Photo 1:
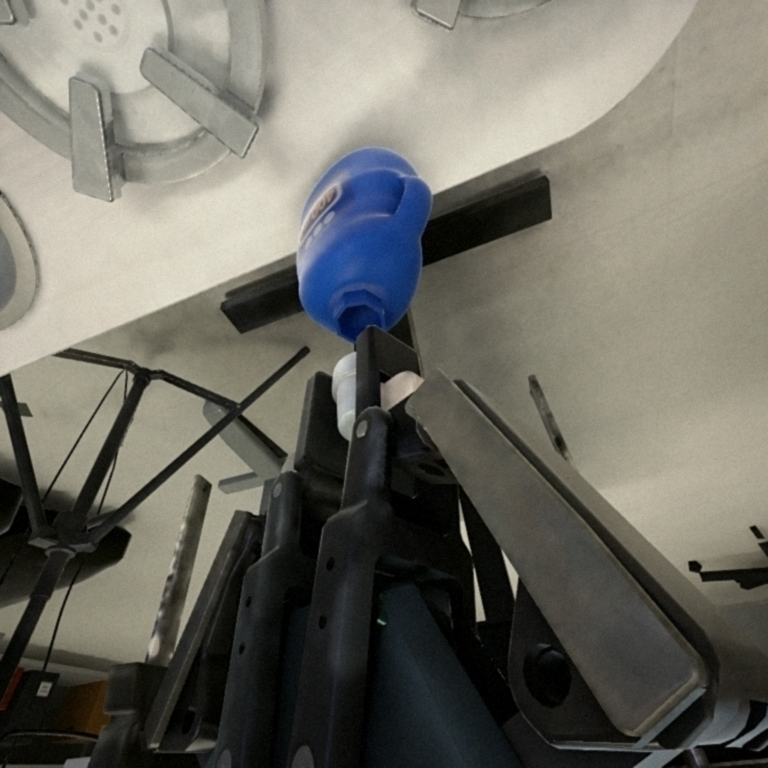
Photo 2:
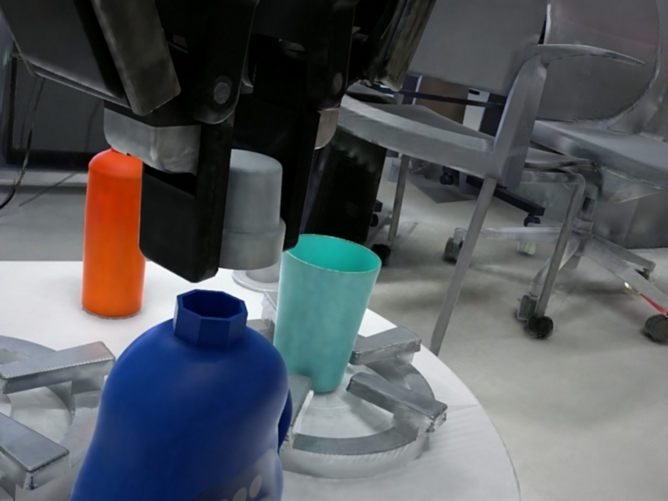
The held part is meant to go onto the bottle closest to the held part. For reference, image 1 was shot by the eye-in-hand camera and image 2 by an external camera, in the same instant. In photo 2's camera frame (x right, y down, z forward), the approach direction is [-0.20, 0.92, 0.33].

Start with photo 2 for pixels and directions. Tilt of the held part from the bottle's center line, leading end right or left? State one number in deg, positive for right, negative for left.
2
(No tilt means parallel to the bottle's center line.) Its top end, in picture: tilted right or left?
left
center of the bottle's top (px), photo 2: (212, 304)
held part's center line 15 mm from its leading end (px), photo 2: (238, 193)
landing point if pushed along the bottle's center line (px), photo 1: (367, 341)
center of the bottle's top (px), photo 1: (359, 323)
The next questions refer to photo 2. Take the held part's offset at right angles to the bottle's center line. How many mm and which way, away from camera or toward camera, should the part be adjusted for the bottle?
8.7 mm away from the camera.
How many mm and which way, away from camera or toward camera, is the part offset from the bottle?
8.7 mm toward the camera.
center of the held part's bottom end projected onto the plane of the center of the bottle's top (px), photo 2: (220, 319)
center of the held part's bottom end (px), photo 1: (368, 375)
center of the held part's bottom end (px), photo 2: (231, 251)
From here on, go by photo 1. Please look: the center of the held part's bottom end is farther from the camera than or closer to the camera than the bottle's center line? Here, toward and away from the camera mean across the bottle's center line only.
farther
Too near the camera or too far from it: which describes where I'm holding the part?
Too far from it.
